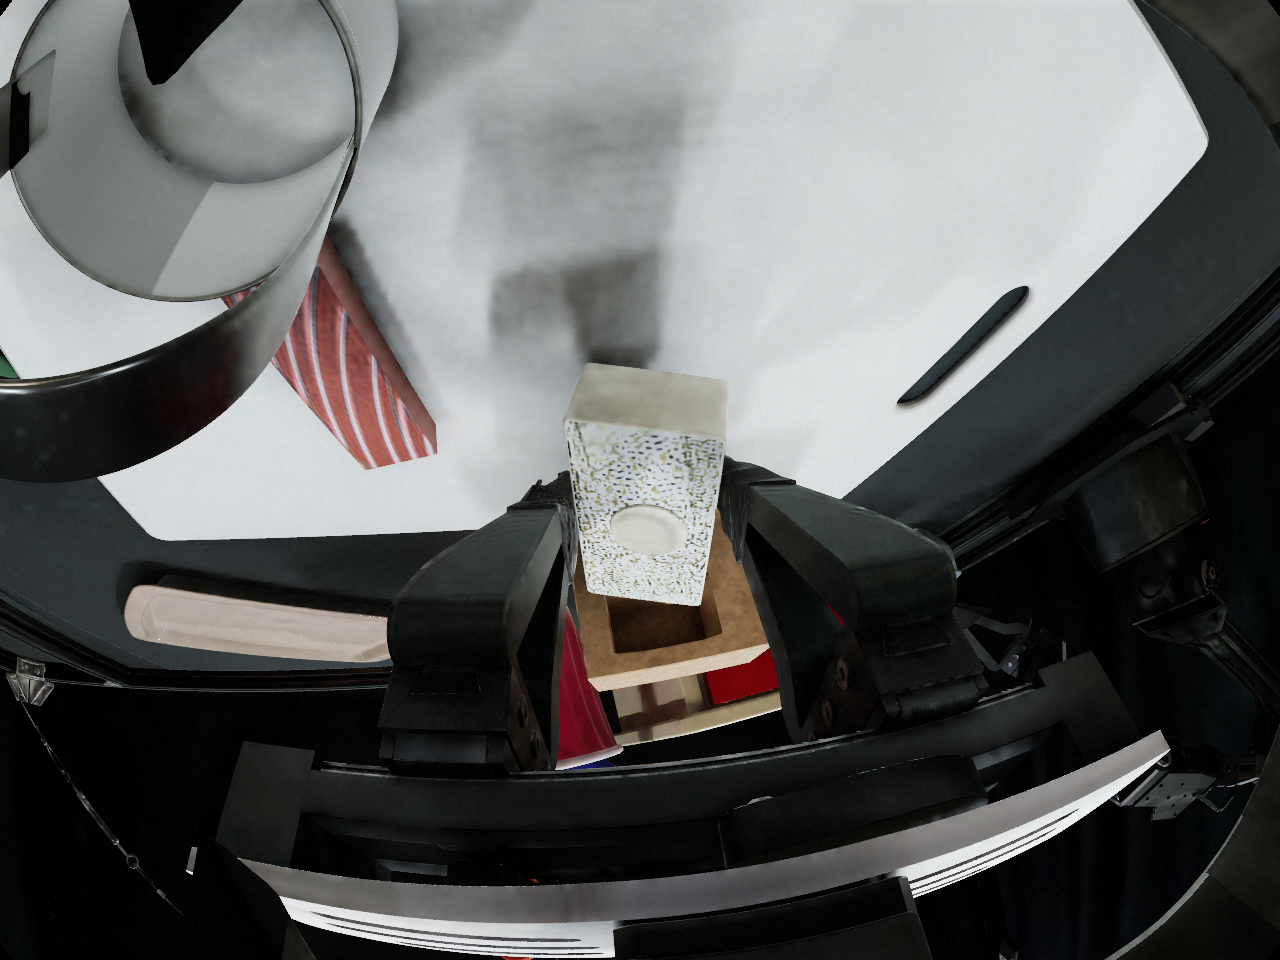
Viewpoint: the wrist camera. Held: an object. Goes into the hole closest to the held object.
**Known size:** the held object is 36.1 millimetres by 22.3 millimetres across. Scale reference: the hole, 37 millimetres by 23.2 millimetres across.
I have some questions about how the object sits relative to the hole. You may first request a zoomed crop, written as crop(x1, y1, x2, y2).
crop(400, 270, 810, 680)
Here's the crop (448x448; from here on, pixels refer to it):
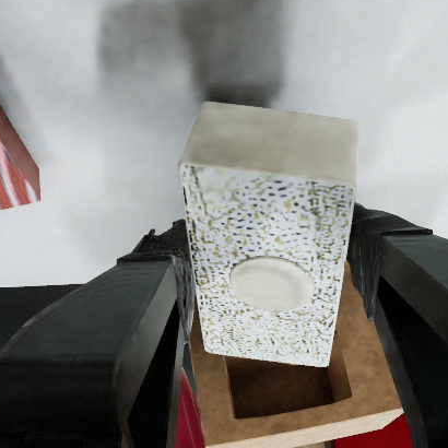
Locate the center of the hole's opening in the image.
(286, 375)
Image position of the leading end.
(271, 330)
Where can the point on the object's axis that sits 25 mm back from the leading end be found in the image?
(271, 278)
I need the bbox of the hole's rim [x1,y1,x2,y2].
[221, 329, 353, 422]
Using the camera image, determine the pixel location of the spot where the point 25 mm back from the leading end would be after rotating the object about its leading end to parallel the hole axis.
(272, 301)
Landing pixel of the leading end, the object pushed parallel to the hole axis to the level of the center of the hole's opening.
(270, 340)
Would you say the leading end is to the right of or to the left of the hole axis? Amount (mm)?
5.0 mm left
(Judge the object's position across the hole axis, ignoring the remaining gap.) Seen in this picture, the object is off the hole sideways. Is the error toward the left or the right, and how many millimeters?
Toward the left, 5.0 mm
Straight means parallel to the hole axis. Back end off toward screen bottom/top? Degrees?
Toward screen top, 16°
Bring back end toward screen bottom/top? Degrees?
Toward screen bottom, 16°
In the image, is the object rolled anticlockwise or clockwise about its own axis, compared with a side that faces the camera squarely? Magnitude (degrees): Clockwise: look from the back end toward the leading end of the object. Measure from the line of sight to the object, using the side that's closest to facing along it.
8 deg clockwise
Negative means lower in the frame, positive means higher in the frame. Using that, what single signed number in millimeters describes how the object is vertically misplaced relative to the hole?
+11.2 mm
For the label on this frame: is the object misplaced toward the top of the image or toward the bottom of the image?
Top
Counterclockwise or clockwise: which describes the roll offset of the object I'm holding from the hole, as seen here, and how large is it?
Clockwise, 19°.
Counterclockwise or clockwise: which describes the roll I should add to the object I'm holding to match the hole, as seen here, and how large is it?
Counterclockwise, 19°.
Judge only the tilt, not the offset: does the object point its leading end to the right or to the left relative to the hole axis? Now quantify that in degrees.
0 deg
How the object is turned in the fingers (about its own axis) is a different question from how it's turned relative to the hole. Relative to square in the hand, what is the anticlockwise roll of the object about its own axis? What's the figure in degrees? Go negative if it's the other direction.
-14
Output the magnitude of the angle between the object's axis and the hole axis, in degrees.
16
